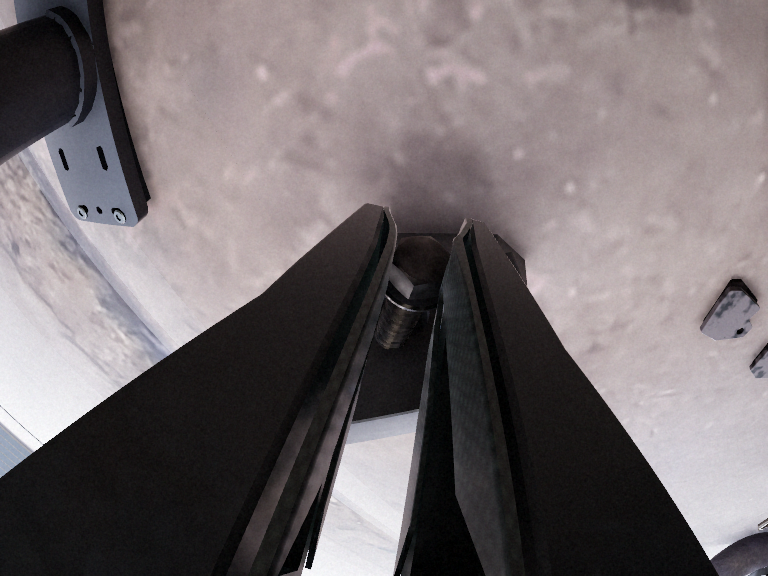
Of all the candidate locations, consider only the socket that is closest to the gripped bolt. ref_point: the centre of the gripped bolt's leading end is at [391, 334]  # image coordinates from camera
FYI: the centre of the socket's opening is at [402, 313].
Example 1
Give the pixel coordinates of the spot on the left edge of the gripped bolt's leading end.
[374, 335]

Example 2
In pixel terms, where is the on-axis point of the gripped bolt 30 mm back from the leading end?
[418, 270]

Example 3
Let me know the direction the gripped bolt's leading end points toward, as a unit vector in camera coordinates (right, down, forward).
[-0.15, 0.50, 0.85]

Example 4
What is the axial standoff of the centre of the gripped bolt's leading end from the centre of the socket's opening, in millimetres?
1.7 mm

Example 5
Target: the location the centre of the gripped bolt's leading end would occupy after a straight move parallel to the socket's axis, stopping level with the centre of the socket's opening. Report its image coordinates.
[391, 337]

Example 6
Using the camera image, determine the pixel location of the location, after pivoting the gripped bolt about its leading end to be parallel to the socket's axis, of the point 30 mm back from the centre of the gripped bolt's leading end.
[380, 267]

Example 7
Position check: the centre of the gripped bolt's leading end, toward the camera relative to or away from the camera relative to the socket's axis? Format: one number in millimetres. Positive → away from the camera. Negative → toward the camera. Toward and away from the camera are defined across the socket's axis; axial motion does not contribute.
-6.4

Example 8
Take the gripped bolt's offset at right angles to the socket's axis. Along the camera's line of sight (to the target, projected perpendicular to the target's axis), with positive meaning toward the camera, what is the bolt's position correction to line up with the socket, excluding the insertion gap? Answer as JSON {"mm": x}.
{"mm": -6.4}

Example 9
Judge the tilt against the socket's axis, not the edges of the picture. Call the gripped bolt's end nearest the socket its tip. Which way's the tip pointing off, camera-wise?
Away from the camera.

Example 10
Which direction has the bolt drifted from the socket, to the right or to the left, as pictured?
It has drifted to the left.

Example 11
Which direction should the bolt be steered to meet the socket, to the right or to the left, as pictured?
It should be steered to the right.

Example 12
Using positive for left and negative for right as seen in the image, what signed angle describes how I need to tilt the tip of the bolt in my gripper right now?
-14°

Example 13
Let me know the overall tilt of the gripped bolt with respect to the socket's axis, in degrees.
14°
